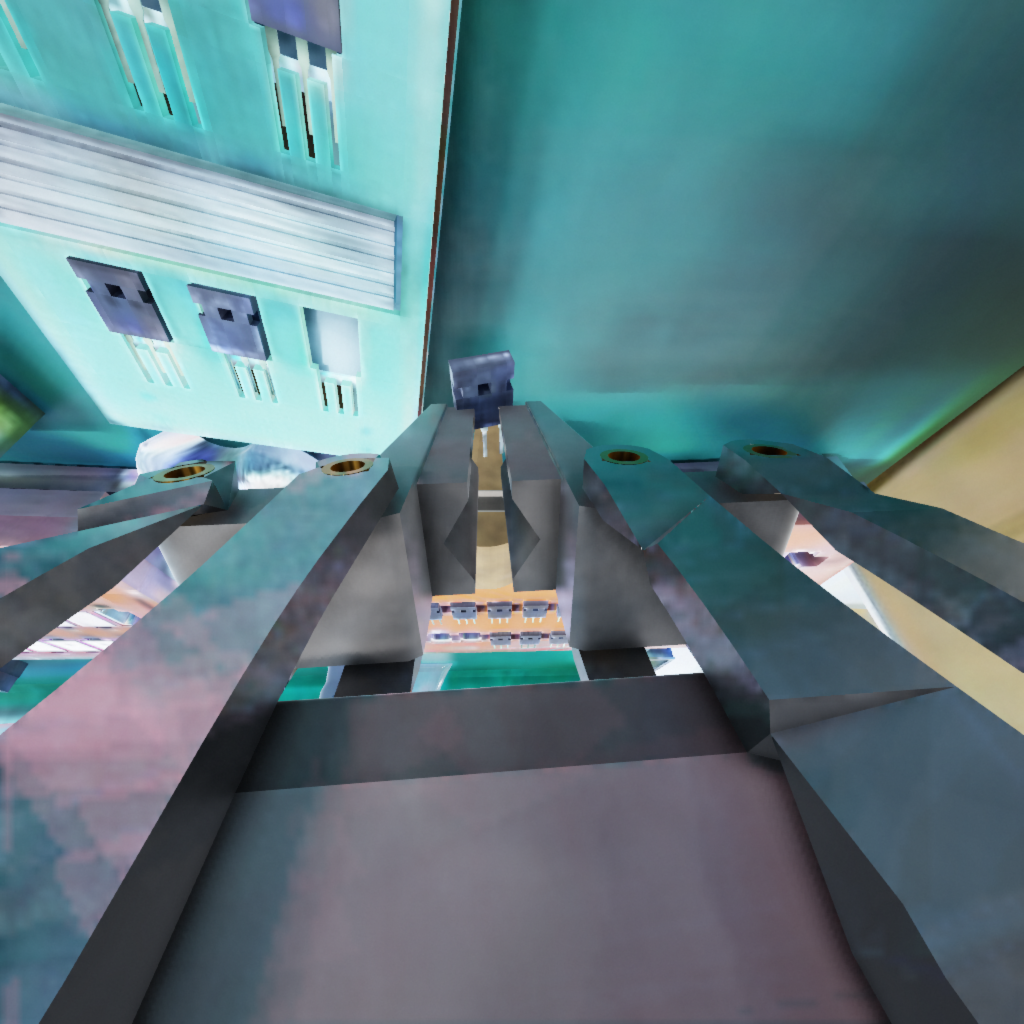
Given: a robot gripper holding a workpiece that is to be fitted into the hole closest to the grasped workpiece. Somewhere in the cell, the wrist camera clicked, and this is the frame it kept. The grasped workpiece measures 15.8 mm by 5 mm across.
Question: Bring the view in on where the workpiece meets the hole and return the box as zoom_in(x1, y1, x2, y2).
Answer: zoom_in(360, 310, 600, 550)
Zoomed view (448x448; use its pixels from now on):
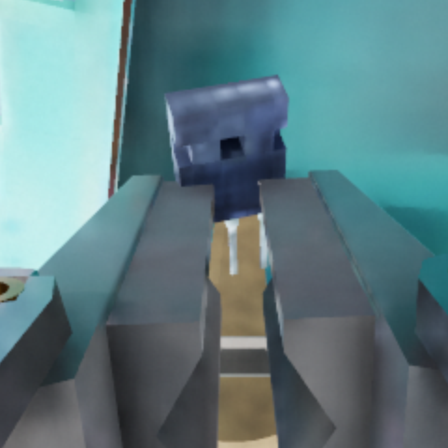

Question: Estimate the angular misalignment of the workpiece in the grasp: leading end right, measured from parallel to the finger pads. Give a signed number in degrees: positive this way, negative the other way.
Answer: -1
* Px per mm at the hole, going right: 5.0

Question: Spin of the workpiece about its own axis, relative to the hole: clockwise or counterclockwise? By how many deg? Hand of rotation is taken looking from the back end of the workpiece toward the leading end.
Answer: 16 deg counterclockwise

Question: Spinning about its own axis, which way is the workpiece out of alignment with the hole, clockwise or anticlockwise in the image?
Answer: It's out anticlockwise.
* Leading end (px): (234, 273)
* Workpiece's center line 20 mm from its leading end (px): (230, 188)

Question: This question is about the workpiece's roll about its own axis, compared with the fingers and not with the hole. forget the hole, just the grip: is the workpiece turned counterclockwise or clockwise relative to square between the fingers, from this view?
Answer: counterclockwise

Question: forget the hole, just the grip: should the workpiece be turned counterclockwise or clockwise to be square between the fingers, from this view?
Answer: clockwise
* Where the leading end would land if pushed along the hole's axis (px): (236, 353)

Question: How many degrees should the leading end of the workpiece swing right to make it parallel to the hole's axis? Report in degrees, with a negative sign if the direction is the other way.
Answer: 0
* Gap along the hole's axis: 23 mm
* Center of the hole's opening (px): (235, 355)
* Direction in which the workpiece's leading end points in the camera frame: [-0.03, 0.53, 0.85]

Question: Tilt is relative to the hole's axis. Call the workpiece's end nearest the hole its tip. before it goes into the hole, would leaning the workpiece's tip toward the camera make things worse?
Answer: no

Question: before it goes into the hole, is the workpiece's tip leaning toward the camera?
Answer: no
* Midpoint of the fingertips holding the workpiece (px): (239, 252)
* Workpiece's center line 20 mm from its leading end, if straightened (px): (231, 181)

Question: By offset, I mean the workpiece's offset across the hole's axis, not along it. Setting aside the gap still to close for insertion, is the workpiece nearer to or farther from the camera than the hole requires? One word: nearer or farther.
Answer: farther

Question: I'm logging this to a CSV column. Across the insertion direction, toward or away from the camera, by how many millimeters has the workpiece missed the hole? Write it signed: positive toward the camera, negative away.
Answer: -1
